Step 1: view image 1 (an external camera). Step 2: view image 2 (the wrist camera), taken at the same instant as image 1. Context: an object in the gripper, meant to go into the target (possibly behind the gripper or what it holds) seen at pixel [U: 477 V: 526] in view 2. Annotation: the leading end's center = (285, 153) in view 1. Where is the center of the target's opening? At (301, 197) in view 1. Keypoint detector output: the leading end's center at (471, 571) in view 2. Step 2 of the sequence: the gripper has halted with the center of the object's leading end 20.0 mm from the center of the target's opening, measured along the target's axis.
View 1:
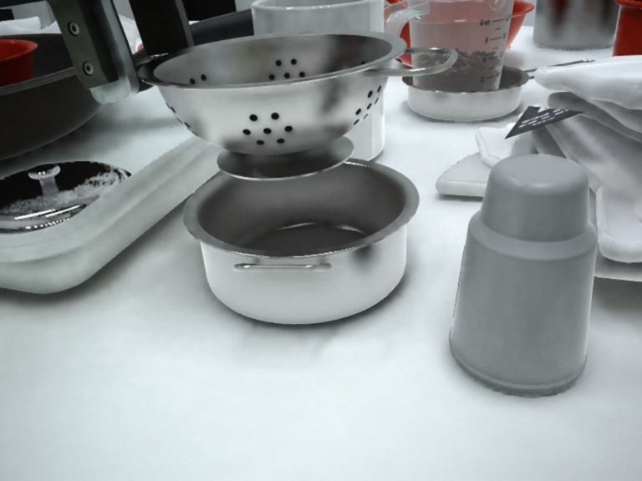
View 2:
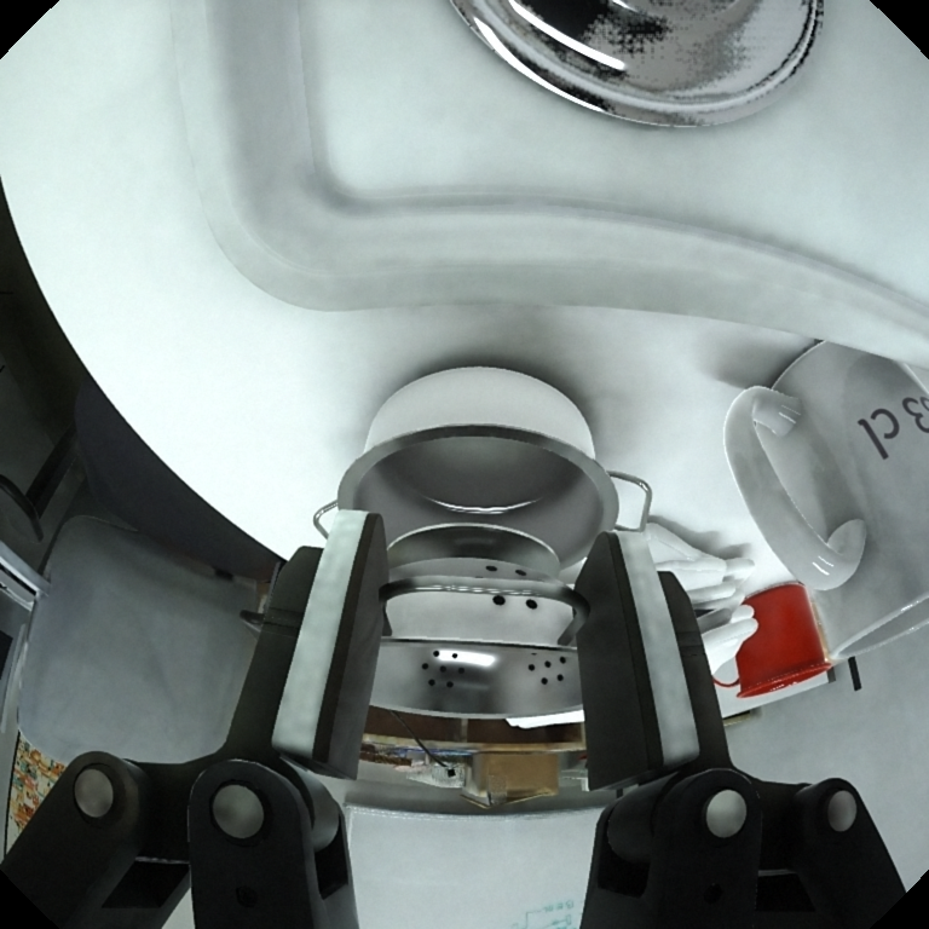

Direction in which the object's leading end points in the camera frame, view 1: [0.08, 0.88, 0.48]
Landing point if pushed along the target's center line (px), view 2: (473, 519)
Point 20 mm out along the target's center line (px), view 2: (475, 577)
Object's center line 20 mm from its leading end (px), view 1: (279, 106)
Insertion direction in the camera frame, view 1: [0.06, 0.87, 0.48]
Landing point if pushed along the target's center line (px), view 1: (289, 198)
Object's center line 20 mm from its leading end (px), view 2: (468, 629)
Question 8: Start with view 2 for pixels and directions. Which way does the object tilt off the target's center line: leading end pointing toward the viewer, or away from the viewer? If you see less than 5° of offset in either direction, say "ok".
ok
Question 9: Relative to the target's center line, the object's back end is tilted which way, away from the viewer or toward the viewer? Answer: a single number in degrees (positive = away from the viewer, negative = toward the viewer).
-1
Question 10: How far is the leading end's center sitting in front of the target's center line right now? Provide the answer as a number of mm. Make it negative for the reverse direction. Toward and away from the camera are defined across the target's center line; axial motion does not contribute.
4.6
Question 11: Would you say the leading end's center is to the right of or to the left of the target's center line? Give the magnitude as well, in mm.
1.3 mm left
